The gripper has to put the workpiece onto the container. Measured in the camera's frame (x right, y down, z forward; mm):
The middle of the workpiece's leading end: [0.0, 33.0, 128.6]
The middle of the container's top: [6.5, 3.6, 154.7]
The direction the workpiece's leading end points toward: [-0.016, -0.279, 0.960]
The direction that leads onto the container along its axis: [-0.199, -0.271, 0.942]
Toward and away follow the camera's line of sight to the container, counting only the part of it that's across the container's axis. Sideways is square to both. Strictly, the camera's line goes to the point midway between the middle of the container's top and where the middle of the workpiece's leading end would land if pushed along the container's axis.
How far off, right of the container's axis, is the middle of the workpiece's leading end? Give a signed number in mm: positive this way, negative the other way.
-21.1
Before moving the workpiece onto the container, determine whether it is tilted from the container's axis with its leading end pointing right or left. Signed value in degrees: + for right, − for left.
9
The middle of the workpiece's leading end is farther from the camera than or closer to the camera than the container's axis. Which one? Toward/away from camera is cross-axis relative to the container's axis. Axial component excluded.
farther
